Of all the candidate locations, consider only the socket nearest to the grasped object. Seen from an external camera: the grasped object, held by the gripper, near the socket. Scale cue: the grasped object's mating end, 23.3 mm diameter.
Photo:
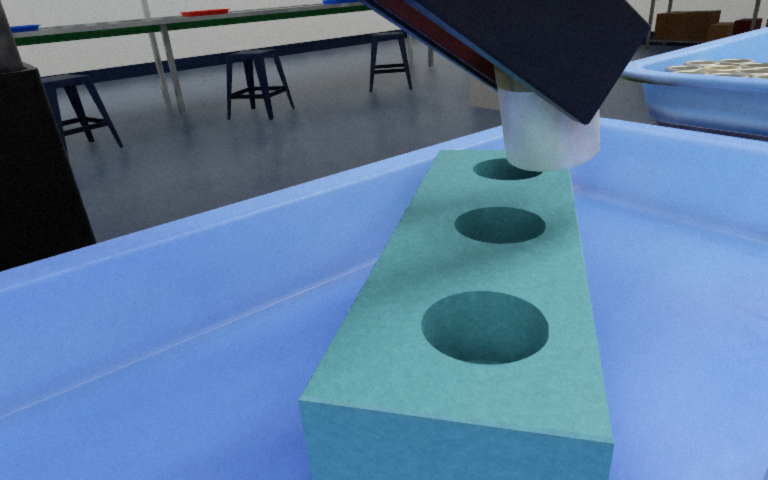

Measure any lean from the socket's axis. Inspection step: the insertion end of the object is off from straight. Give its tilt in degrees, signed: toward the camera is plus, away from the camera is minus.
-8°

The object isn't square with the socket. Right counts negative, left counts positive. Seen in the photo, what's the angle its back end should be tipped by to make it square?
-8°

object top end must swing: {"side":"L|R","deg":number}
{"side":"R","deg":8}

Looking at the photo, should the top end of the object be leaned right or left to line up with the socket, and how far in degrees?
Right, 8°

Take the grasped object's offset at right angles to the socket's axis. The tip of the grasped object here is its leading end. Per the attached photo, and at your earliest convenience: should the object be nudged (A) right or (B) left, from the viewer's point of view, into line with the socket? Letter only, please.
B

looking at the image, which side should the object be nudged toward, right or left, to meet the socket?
left

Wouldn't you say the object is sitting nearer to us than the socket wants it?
No

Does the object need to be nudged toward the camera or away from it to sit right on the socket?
Toward it
